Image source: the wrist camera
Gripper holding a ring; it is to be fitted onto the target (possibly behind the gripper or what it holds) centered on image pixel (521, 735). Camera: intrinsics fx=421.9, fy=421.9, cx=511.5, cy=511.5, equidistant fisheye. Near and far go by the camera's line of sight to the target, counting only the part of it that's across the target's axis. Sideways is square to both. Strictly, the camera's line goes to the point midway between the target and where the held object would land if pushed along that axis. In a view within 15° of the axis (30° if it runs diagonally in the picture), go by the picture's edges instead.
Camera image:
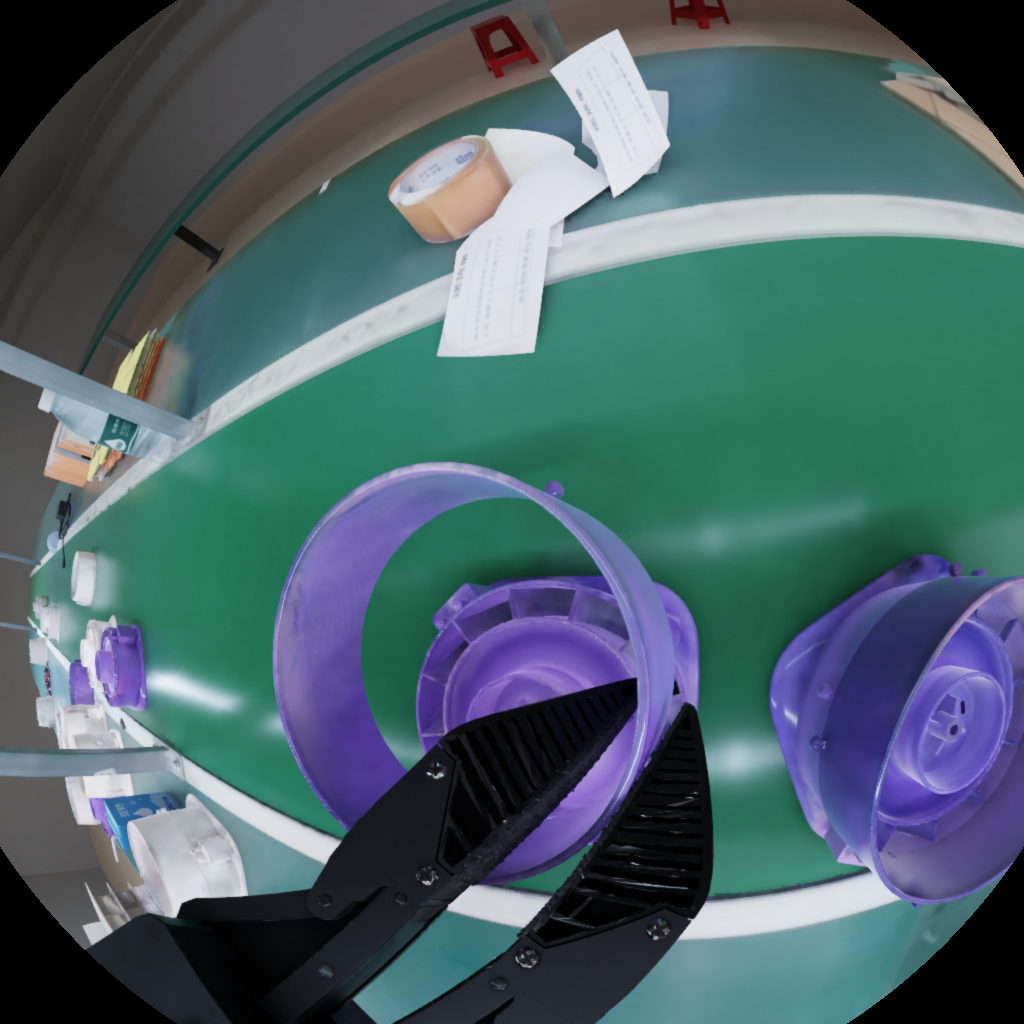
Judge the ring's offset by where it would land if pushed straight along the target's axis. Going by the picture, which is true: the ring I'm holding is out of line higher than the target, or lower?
higher
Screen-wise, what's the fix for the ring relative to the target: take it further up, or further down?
Take it further down on the screen.
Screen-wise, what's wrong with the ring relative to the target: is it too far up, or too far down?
It's too far up on the screen.
